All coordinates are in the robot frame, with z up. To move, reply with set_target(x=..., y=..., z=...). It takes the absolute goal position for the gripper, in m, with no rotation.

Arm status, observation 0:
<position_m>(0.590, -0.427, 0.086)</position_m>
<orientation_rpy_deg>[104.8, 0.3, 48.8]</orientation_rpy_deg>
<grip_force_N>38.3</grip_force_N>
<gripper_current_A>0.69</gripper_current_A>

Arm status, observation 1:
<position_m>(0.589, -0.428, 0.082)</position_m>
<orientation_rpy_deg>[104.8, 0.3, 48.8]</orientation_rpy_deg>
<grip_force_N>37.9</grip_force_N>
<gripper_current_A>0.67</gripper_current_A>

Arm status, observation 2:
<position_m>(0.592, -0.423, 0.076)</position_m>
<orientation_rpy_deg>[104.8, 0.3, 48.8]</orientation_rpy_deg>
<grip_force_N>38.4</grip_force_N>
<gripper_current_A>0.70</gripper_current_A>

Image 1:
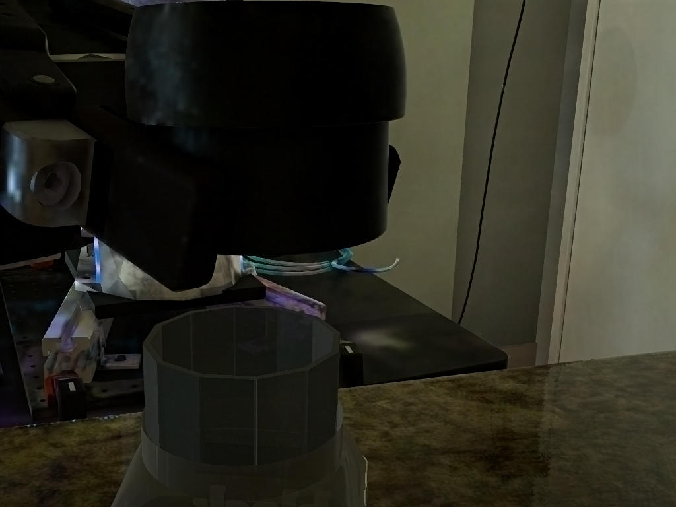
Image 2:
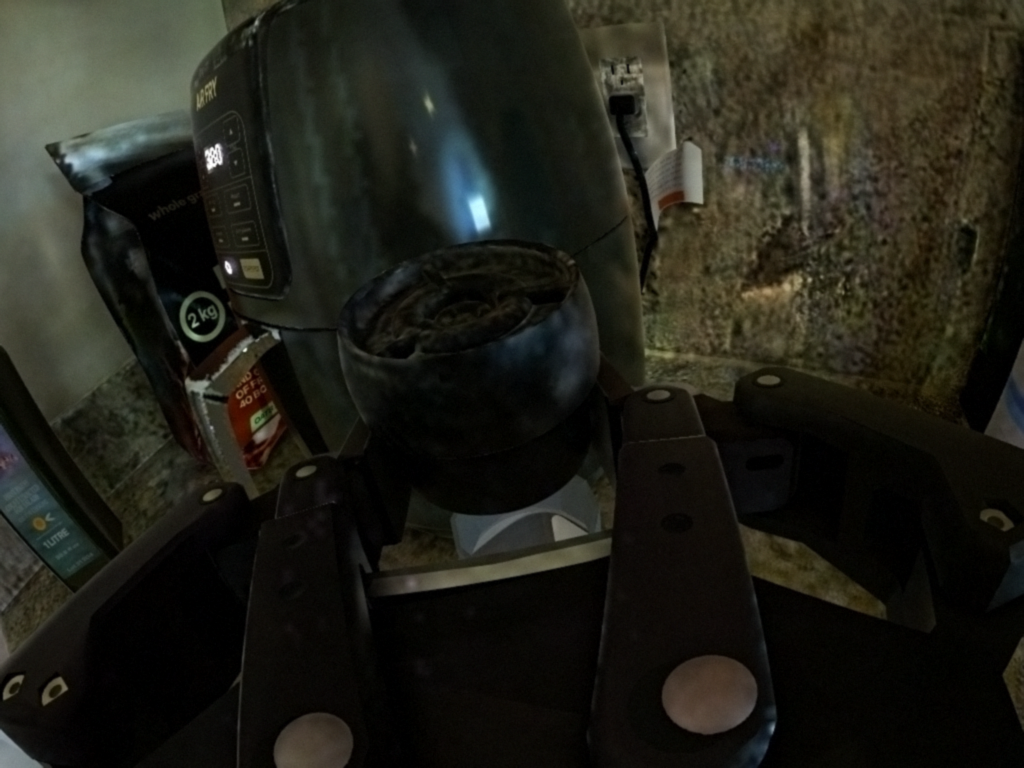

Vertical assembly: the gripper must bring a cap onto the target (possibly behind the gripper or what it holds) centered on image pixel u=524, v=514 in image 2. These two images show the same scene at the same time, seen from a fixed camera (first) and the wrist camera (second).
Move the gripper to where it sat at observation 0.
set_target(x=0.590, y=-0.427, z=0.086)
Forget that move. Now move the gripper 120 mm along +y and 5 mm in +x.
set_target(x=0.597, y=-0.303, z=0.076)
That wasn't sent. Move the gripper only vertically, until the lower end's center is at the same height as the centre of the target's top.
set_target(x=0.592, y=-0.423, z=0.052)
